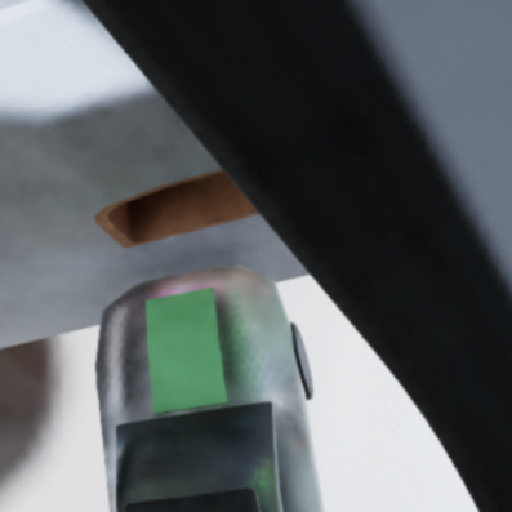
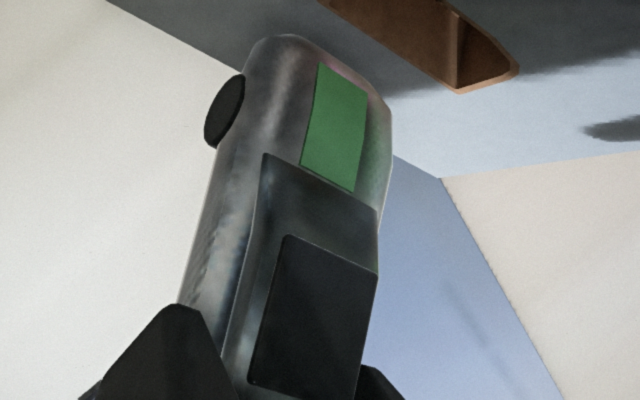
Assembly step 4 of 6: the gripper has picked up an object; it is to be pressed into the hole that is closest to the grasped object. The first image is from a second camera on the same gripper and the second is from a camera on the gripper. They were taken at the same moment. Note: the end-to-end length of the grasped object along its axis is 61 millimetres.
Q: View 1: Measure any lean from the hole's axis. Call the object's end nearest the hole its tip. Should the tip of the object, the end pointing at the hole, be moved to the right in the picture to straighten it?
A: No
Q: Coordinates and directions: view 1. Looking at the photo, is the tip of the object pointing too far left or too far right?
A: It's pointing too far right.
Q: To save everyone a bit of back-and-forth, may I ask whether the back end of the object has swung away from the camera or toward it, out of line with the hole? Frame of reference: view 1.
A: Toward
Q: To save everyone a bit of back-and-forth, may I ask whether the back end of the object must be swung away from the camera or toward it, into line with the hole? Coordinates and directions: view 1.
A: Away
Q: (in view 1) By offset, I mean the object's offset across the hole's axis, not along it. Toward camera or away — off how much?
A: 10.8 mm away from the camera.
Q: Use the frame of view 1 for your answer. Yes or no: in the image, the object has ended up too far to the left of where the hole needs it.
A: Yes
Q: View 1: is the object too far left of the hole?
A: yes
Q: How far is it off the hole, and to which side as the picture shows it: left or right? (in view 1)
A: 5.9 mm to the left
